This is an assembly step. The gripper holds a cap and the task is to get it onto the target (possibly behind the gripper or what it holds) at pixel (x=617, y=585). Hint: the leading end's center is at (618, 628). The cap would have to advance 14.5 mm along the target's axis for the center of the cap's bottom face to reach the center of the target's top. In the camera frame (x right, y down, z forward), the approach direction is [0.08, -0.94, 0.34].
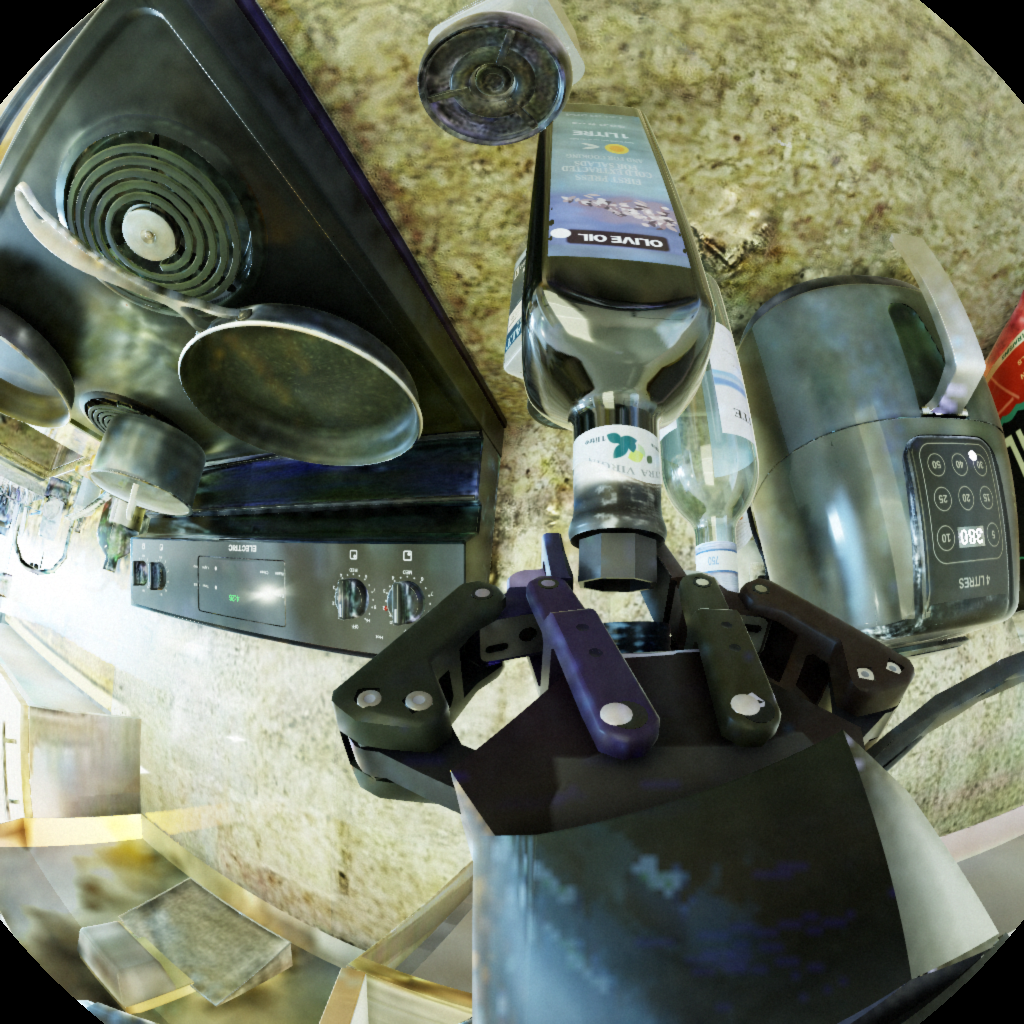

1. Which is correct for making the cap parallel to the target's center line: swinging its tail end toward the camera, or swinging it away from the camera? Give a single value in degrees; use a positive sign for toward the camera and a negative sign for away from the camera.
-1

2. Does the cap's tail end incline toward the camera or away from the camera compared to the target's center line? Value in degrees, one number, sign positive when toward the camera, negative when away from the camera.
1

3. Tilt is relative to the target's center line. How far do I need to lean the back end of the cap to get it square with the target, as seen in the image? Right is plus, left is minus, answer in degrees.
-3°

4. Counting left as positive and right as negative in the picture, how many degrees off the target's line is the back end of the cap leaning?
-3°
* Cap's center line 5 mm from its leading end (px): (618, 644)
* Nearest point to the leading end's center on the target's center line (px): (615, 629)
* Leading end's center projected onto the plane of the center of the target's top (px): (619, 582)
